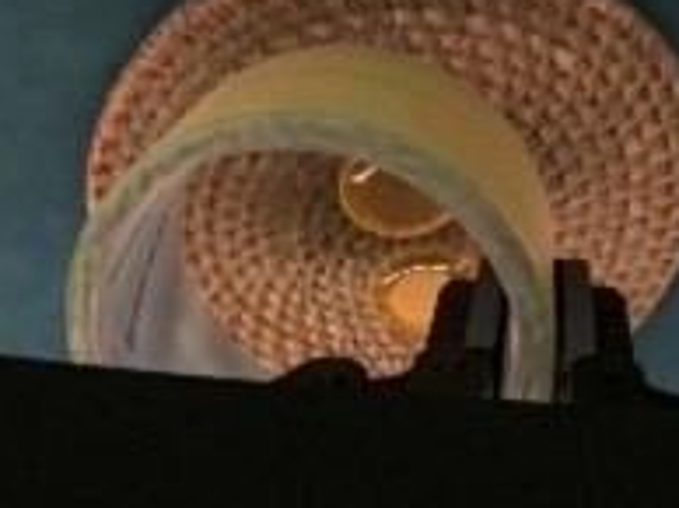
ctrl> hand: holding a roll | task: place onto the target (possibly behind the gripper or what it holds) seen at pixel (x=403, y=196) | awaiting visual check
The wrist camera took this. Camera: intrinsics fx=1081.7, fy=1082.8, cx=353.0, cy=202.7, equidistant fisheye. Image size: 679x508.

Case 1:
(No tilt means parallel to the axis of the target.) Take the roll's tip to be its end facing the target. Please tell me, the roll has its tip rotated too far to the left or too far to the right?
Too far to the right.
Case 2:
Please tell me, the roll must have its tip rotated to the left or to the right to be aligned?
To the left.
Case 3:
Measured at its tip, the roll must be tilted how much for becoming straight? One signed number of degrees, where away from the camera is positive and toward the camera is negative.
-18°
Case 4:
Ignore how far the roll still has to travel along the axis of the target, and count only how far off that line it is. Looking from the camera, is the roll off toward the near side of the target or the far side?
Near side
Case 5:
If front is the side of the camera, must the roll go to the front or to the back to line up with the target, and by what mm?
To the back, 3.6 mm.
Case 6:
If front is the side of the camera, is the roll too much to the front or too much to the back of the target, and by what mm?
Too much to the front, 3.6 mm.
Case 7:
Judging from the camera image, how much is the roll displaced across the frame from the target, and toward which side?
12.6 mm toward the left
